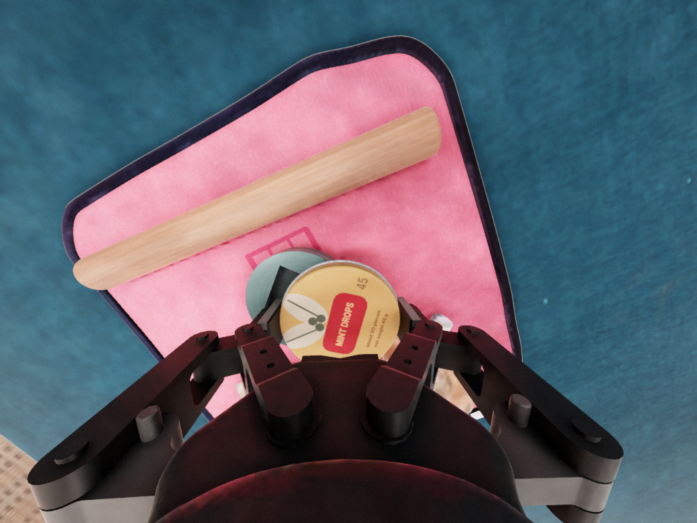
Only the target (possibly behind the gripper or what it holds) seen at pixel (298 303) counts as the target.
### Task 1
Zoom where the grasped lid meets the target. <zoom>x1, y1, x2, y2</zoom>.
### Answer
<zoom>170, 150, 500, 480</zoom>
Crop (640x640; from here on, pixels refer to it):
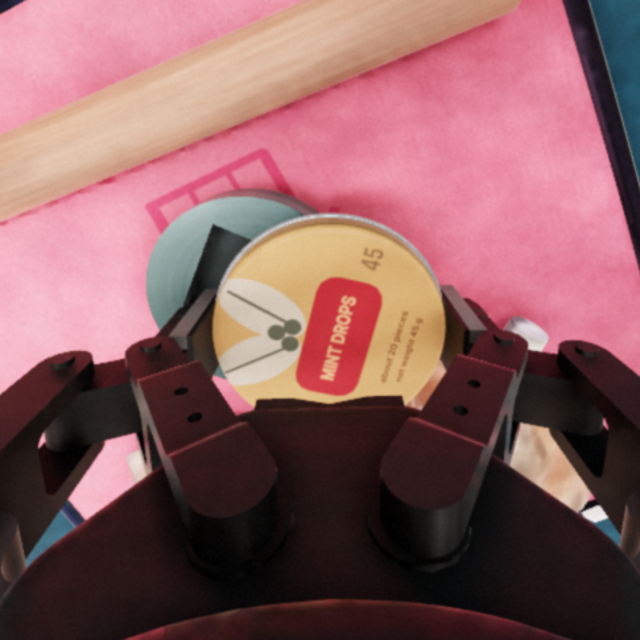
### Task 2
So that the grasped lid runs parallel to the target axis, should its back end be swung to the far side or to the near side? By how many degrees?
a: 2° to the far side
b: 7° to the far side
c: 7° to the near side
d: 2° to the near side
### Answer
a
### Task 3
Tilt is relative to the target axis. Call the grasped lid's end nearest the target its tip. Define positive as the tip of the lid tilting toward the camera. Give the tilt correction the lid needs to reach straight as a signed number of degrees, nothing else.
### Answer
2
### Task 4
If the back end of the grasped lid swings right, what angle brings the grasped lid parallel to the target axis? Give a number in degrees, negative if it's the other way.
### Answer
-3
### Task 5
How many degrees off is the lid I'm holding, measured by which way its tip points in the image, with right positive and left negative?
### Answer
-3°
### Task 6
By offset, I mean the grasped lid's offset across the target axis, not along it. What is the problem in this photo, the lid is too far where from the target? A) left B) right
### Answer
B
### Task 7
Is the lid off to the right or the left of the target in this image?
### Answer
The right
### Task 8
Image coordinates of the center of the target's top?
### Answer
(249, 297)
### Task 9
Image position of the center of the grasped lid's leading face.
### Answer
(330, 322)
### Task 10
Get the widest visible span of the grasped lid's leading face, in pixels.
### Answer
229 px
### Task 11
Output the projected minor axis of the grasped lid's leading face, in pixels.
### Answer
203 px
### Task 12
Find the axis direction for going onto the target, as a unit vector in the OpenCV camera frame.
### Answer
[0.02, -0.29, 0.96]
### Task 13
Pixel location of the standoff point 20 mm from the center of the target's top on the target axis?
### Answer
(233, 328)
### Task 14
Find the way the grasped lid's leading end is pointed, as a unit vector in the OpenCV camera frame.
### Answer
[-0.04, -0.27, 0.96]
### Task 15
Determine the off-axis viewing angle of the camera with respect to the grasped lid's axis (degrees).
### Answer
30°
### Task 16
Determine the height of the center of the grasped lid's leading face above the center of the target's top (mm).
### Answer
7.0 mm
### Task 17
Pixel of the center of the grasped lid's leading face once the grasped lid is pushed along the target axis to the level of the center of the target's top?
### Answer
(331, 312)
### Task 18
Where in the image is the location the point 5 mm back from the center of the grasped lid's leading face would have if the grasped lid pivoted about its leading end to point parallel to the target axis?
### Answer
(329, 330)
